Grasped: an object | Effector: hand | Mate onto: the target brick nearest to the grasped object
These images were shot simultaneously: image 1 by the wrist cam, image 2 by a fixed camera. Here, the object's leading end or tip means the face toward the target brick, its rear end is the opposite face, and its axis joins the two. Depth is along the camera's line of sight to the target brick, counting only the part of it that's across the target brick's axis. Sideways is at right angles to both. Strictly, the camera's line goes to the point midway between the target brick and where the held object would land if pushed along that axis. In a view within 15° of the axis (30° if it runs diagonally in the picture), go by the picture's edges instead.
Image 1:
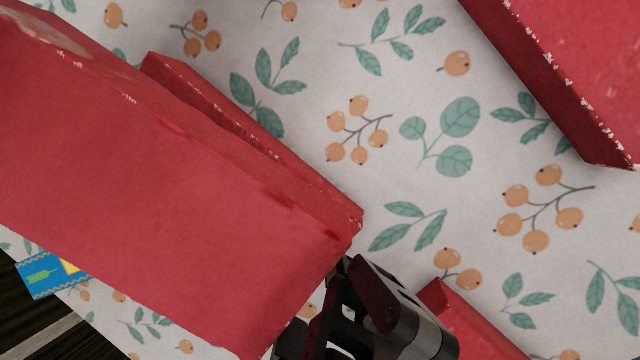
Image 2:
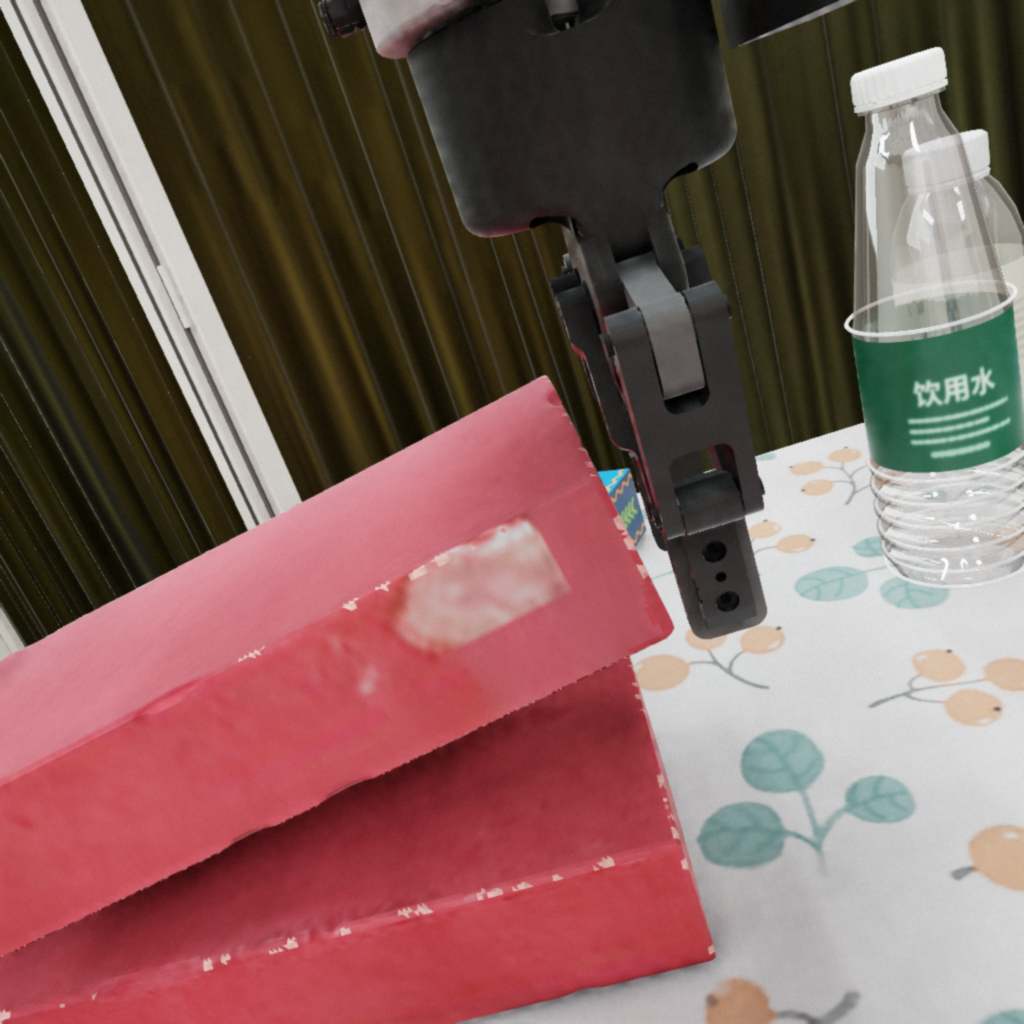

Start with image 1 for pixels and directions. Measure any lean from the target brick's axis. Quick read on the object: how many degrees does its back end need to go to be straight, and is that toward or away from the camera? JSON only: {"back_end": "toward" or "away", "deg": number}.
{"back_end": "away", "deg": 6}

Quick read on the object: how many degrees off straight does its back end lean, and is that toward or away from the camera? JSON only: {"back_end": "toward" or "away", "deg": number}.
{"back_end": "toward", "deg": 6}

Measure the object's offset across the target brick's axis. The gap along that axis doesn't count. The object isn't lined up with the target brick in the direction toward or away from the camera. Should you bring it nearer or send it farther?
Nearer

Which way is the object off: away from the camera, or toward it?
away

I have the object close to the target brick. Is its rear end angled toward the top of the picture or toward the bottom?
Bottom

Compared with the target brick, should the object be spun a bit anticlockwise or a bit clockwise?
clockwise

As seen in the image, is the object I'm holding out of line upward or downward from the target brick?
upward

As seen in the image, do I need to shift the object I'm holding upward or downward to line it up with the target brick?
downward

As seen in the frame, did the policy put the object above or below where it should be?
Above
